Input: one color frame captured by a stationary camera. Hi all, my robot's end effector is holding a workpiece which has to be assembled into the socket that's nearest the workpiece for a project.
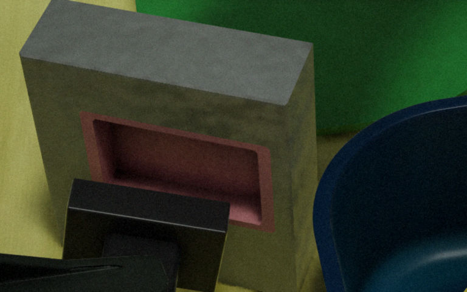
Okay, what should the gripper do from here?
Swing the workpiece's rear end 12° left and 8° away from the camera, pivoting on its leading end. Roll it 11° counterclockwise, as seen from its rear end. Shift the workpiece 2.3 mm right and 7.7 mm toward the camera. Then slide it straight in.
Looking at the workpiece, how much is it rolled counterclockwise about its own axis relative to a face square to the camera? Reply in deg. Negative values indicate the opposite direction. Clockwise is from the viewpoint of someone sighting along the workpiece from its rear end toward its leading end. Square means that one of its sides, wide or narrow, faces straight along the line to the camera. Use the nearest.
0
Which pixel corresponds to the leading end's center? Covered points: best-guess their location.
(147, 220)
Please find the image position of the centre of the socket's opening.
(178, 172)
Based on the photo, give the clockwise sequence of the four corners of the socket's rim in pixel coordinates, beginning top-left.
(92, 118), (257, 150), (262, 225), (105, 192)
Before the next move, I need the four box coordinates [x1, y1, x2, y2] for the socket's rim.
[92, 118, 262, 225]
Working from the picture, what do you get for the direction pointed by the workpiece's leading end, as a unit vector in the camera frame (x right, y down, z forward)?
[0.08, -0.69, 0.72]
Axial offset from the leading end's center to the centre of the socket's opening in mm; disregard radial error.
16.8 mm
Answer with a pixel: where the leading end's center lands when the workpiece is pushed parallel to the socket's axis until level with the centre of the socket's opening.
(165, 183)
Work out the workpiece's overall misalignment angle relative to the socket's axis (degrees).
14°
